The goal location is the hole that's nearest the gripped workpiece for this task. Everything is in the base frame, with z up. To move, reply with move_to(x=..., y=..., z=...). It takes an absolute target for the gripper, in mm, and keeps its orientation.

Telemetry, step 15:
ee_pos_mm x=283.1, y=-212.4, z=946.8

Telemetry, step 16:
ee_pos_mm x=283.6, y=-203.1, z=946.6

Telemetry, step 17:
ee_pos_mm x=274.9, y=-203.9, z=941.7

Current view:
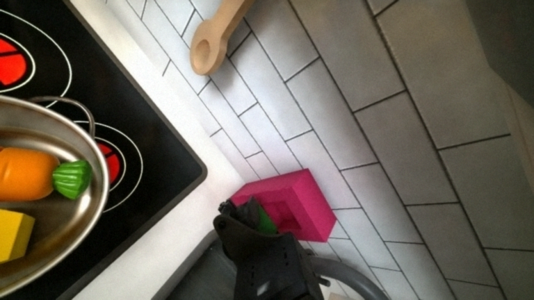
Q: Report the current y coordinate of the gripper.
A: -203.9 mm
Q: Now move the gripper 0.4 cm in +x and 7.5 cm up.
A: move_to(x=278.9, y=-203.9, z=1016.7)
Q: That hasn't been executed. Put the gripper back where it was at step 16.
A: move_to(x=283.6, y=-203.1, z=946.6)
